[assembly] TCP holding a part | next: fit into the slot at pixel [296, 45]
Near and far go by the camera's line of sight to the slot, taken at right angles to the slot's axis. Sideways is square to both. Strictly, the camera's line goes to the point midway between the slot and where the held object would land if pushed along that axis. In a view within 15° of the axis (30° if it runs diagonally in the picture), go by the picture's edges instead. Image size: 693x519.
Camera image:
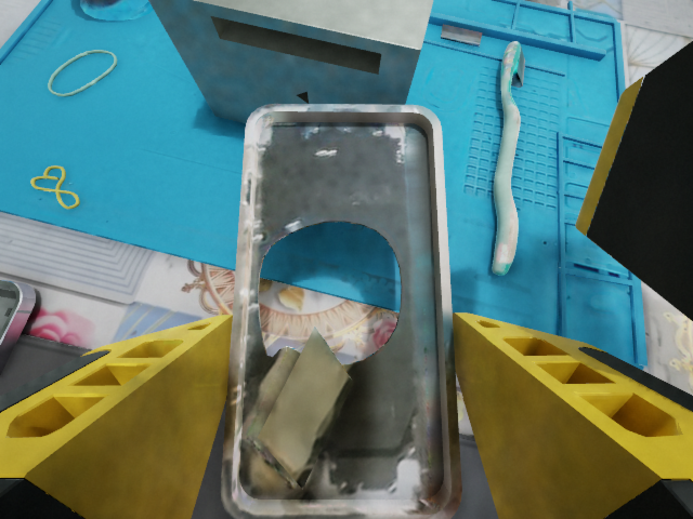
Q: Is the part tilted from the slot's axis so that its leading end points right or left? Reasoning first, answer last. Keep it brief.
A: Leading end at [343, 111]
50 mm back along its center line: [343, 224]
If it were straight, that would be at [309, 214]
The difference has a component of 36.1 px right
At about 2.56 px/mm, that's 36.1 / 2.56 = 14.1 mm
Its rear end leans asin(14.1 / 50) = 16° that way, so its leading end points left
Answer: Left

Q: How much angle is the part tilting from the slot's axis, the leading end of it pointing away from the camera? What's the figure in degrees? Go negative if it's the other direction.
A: -1

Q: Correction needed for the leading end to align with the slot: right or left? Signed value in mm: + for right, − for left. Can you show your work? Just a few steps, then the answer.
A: Leading end at [343, 111], slot at [296, 45]
Gap along the axis ≈ 32.3 mm
Pushed straight in, it lands at [361, 57]
Its miss has a component of 67.0 px right
Scale that way ≈ 2.34 px/mm
Offset = 67.0 / 2.34 = 28.6 mm
Answer: -28.6

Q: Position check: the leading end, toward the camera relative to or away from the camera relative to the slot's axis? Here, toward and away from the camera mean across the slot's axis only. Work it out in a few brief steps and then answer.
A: Leading end at [343, 111], slot at [296, 45]
Gap along the axis ≈ 32.3 mm
Pushed straight in, it lands at [361, 57]
Its miss has a component of 28.2 px toward the camera
Scale that way ≈ 2.04 px/mm
Offset = 28.2 / 2.04 = 13.8 mm
Answer: Toward

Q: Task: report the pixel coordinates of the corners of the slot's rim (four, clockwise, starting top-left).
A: [210, 15], [381, 53], [378, 74], [219, 38]

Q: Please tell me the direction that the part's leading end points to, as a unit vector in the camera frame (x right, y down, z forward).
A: [0.00, -0.99, 0.15]

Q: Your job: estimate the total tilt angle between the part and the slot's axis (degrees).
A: 16
